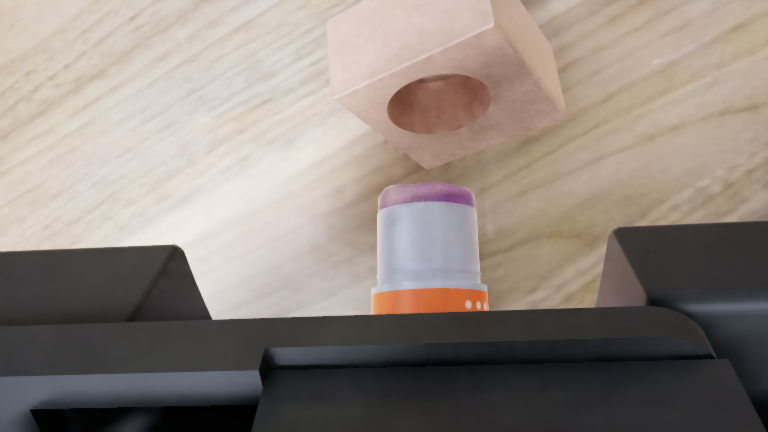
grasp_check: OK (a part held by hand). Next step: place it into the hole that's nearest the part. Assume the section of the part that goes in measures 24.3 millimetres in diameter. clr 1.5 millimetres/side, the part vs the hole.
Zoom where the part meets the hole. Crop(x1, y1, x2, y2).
crop(270, 30, 590, 350)
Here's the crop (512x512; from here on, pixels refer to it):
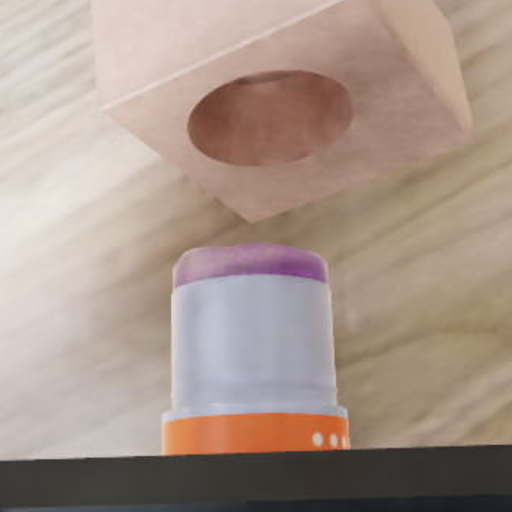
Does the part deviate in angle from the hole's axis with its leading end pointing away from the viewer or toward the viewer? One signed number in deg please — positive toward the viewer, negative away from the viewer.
12
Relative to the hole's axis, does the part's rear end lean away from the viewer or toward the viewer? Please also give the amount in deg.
away, 12°
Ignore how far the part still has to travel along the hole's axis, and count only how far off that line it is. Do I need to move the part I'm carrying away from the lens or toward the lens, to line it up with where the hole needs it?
I need to move it away from the lens.
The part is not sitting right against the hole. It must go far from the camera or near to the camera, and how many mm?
Far from the camera, by 0.8 mm.
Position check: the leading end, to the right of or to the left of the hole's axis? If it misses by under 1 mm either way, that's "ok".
left
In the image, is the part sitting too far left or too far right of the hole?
Left
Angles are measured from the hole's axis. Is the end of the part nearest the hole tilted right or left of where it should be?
right
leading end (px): [248, 256]
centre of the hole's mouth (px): [270, 121]
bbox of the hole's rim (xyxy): [187, 70, 354, 166]
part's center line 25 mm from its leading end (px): [253, 419]
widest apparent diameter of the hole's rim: 169 px
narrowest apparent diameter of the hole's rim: 93 px
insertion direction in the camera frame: [-0.08, -0.90, 0.42]
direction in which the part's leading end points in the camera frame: [-0.02, -0.98, 0.22]
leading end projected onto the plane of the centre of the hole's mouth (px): [232, 124]
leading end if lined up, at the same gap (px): [289, 253]
